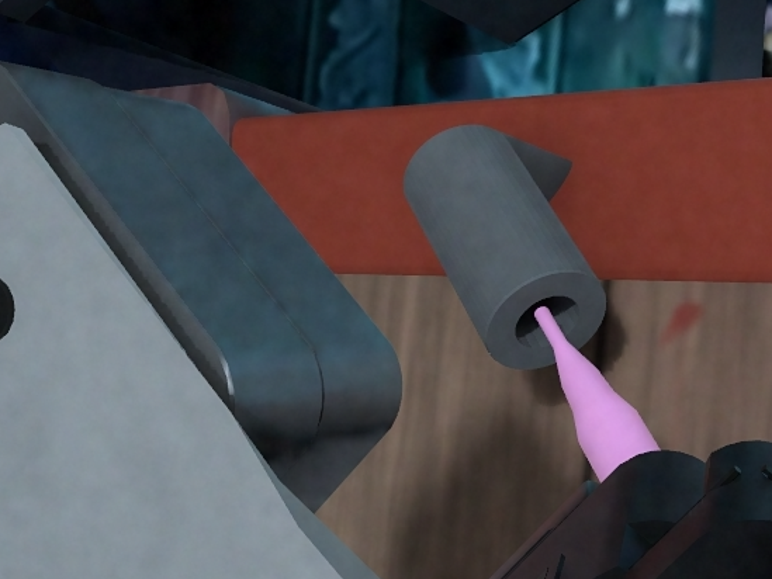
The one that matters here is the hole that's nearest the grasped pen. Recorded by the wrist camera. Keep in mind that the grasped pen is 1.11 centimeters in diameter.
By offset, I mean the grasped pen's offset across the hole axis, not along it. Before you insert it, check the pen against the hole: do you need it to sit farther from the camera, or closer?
Farther

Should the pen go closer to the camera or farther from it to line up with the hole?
Farther
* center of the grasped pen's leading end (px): (541, 312)
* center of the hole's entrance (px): (547, 322)
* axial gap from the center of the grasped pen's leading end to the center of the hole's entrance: 2.3 mm
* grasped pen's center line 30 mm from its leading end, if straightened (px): (610, 428)
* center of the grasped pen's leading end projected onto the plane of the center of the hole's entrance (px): (536, 304)
